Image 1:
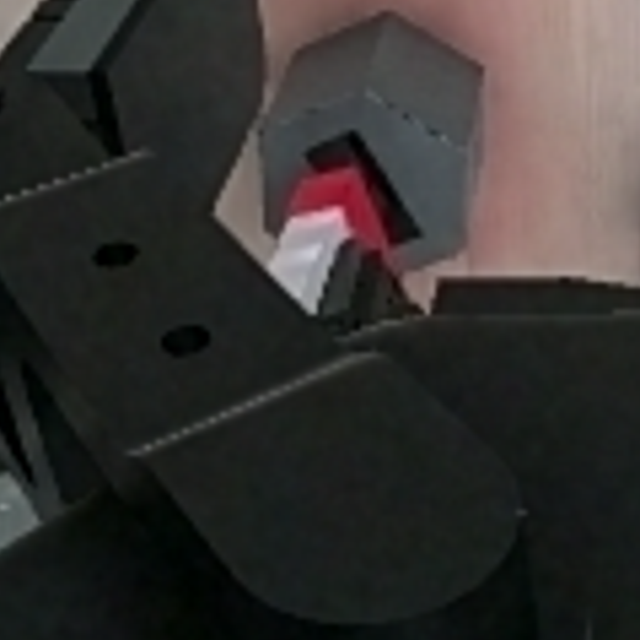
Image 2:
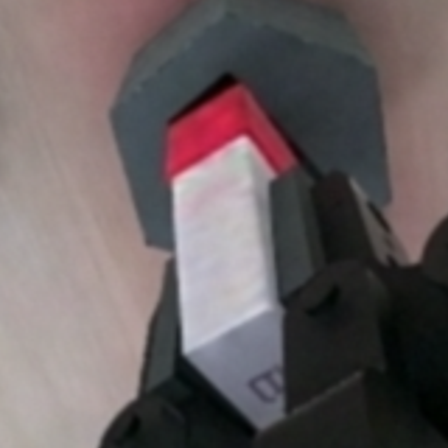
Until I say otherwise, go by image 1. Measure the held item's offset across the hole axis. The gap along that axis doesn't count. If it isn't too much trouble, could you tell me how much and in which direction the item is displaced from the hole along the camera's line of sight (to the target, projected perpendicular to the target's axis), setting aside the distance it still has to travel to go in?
2.9 mm away from the camera

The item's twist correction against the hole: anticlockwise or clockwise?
The twist correction is anticlockwise.
